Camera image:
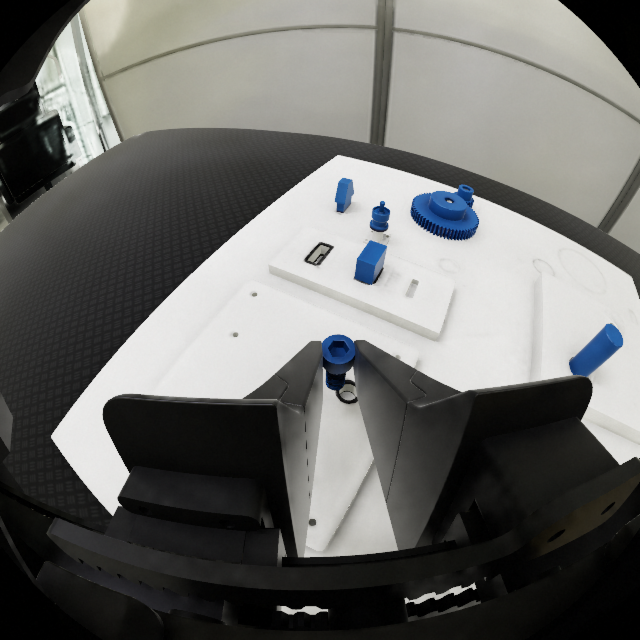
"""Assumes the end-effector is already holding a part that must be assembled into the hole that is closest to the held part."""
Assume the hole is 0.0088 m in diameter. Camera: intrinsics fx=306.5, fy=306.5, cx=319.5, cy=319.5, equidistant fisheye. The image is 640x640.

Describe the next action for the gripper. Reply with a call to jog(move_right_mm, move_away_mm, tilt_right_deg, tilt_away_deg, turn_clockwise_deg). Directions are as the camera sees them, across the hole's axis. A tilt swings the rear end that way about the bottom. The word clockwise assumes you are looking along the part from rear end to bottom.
jog(6.7, 3.6, 0, 0, 0)
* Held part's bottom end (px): (334, 382)
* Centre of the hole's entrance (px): (348, 391)
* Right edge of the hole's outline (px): (357, 393)
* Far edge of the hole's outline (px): (349, 383)
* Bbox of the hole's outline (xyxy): [339, 383, 357, 400]
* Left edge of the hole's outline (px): (339, 390)
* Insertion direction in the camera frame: [0.00, 0.61, 0.79]
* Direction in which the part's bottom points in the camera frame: [0.00, 0.60, 0.80]
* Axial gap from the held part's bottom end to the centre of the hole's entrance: 15.0 mm
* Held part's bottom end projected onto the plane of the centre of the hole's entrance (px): (333, 396)
